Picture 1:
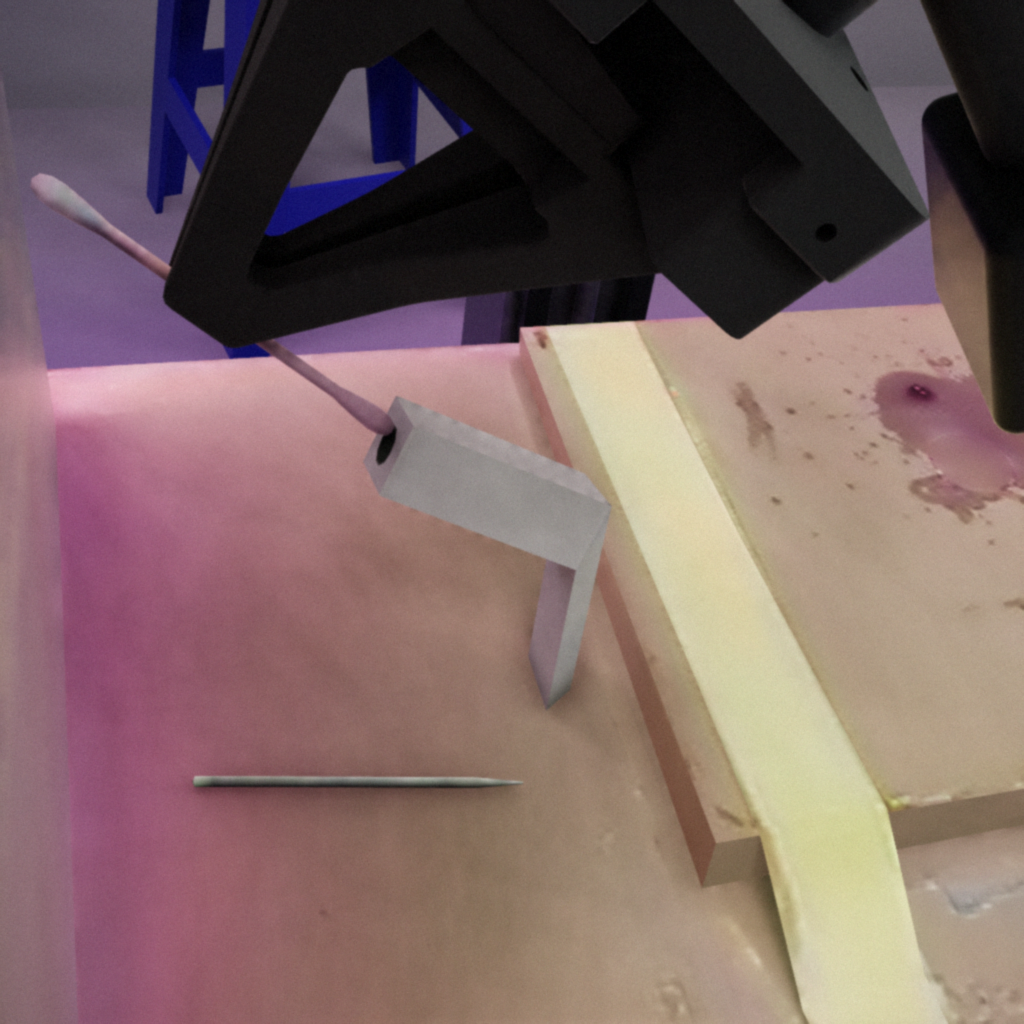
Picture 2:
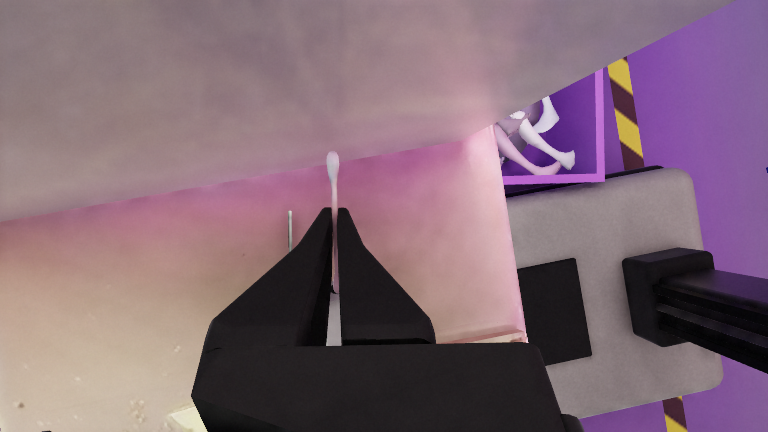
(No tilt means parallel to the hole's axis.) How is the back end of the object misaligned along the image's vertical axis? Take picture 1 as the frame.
Tilted up

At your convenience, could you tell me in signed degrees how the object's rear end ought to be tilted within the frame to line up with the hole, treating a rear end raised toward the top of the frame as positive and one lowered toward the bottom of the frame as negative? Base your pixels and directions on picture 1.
-12°

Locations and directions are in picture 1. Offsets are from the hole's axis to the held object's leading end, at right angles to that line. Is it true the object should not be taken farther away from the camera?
No

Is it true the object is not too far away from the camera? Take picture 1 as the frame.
Yes

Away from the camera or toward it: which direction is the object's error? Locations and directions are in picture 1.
Toward the camera.

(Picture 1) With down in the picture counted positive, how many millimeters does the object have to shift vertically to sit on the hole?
2.6 mm

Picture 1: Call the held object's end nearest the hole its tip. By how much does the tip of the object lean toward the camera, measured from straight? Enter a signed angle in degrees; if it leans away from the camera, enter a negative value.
-10°

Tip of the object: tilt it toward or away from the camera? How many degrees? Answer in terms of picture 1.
Toward, 10°

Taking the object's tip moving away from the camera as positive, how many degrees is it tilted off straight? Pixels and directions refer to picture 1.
10°
